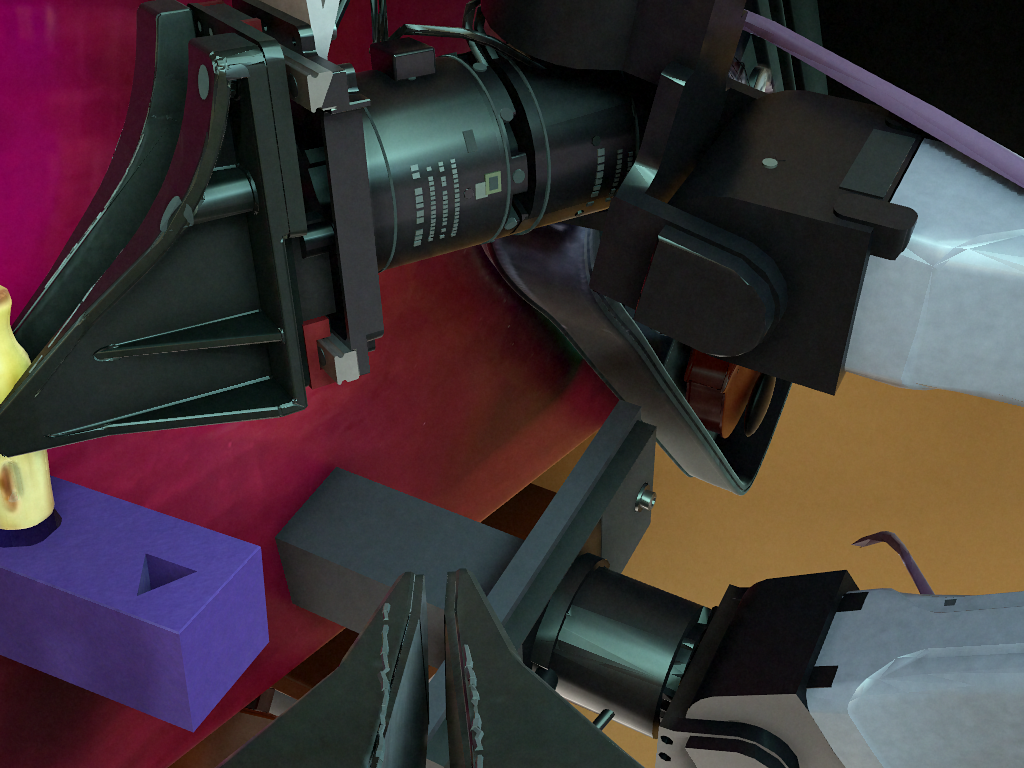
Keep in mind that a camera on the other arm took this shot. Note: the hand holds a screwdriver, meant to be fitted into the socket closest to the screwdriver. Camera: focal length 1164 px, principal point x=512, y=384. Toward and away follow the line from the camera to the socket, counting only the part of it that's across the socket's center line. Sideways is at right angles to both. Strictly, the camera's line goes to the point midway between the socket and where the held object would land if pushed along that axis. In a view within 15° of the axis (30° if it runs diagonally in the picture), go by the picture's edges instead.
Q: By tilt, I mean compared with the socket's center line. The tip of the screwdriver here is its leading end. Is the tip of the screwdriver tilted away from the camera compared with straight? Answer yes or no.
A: no
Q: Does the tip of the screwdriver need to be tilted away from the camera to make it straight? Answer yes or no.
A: yes
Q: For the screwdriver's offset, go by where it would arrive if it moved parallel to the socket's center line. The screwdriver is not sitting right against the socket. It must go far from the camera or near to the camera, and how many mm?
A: Far from the camera, by 5 mm.
